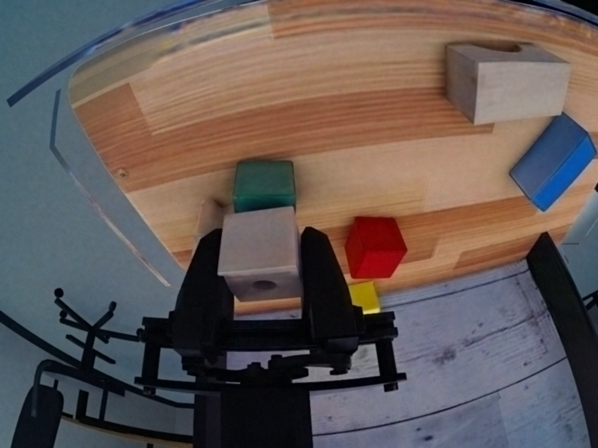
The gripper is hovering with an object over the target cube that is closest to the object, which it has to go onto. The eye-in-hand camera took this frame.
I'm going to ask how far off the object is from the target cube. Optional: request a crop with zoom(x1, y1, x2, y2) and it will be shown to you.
zoom(220, 180, 370, 330)
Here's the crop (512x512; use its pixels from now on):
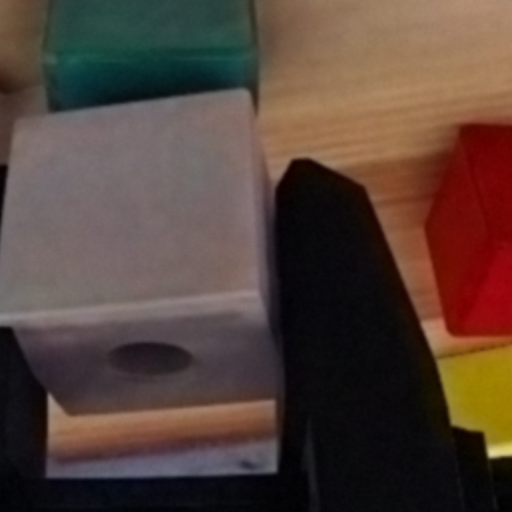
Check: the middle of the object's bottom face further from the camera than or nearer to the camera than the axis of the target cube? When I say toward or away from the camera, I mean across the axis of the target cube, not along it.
nearer
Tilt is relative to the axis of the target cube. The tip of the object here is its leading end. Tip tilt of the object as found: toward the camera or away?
As found, the tip is tilted 6.3° toward the camera.
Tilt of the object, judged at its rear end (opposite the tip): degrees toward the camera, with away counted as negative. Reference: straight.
-6.3°
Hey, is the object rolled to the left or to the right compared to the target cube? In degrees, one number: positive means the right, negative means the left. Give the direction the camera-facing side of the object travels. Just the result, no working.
-10.2
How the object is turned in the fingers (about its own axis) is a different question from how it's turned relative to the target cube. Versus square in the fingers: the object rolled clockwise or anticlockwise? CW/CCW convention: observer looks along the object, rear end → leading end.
anticlockwise
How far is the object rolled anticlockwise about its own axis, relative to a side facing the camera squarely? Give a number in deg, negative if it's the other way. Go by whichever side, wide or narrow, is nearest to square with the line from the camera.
13.4
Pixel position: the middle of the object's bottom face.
(153, 167)
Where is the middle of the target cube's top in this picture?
(153, 134)
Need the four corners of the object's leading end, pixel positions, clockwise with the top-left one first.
(11, 115), (249, 83), (278, 213), (76, 236)
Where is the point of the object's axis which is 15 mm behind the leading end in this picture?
(152, 264)
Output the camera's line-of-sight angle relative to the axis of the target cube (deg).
45.8
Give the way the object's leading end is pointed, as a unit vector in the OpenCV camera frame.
[-0.05, -0.80, 0.60]
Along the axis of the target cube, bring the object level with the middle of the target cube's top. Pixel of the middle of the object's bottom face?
(154, 129)
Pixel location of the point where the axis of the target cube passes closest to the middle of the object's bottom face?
(152, 172)
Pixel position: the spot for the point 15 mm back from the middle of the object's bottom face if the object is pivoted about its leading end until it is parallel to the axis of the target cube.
(153, 257)
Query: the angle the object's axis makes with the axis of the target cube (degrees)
6.3
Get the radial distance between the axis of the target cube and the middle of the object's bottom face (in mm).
0.9
